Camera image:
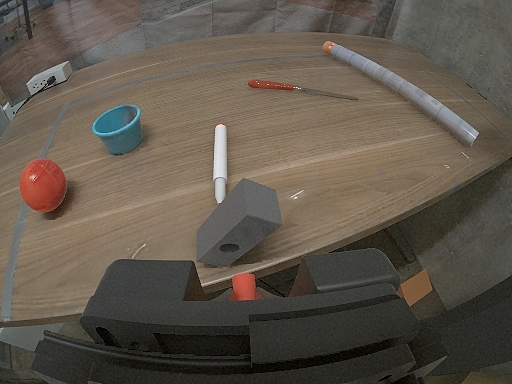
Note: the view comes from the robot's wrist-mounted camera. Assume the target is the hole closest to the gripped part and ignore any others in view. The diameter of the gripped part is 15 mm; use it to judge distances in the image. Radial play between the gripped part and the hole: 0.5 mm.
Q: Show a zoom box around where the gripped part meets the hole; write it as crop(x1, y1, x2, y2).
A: crop(160, 190, 290, 320)
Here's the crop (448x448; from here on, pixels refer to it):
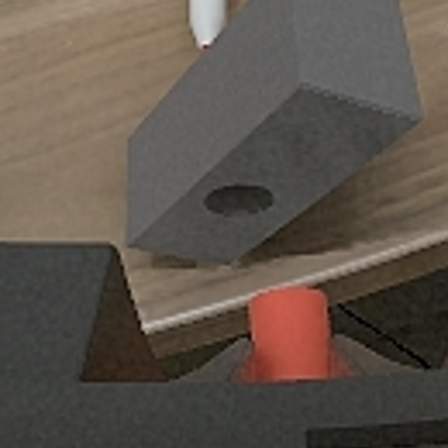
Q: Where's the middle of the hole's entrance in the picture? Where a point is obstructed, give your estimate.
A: [239, 201]
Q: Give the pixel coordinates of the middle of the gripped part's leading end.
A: [287, 299]
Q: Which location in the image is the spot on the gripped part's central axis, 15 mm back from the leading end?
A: [294, 372]
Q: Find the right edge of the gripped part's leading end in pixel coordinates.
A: [325, 296]
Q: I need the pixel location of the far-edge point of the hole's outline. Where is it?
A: [241, 216]
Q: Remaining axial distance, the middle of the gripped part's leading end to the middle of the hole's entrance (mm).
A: 30 mm
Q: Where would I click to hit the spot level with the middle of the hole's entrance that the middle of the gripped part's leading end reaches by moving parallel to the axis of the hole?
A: [275, 168]
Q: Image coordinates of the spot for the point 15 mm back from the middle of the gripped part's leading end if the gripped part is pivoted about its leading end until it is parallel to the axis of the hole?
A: [294, 372]
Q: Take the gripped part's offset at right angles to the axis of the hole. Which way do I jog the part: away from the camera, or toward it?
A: away
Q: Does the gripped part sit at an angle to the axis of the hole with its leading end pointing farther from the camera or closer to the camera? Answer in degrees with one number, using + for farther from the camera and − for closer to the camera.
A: 0
